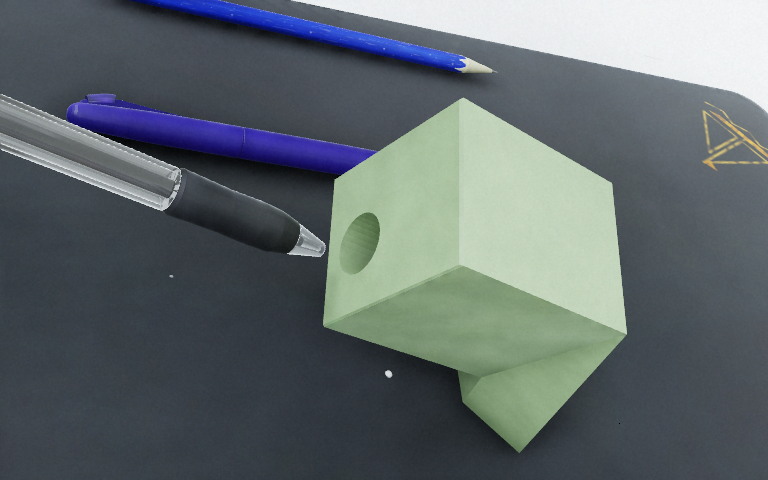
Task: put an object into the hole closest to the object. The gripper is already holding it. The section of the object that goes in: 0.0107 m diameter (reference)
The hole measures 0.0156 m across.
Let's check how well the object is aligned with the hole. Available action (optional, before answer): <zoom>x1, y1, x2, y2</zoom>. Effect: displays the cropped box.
<zoom>160, 130, 430, 400</zoom>
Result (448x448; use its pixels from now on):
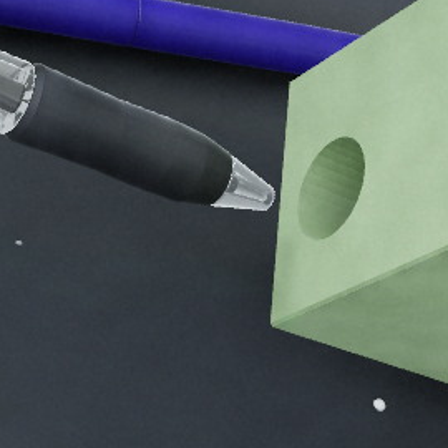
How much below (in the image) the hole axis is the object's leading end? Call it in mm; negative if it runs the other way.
4.8
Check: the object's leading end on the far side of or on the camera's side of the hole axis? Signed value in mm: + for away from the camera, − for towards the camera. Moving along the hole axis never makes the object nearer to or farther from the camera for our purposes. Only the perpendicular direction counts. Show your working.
Leading end at (268, 199), hole at (330, 188)
Gap along the axis ≈ 5.2 mm
Pushed straight in, it lands at (296, 210)
Its miss has a component of 22.9 px away from the camera
Scale that way ≈ 3.59 px/mm
Offset = 22.9 / 3.59 = 6.4 mm
Answer: 6.4
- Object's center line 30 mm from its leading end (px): (85, 125)
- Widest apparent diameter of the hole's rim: 109 px
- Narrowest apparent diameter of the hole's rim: 58 px
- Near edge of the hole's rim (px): (358, 198)
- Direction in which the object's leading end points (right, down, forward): [0.77, 0.33, 0.55]
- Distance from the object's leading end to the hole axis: 8.0 mm
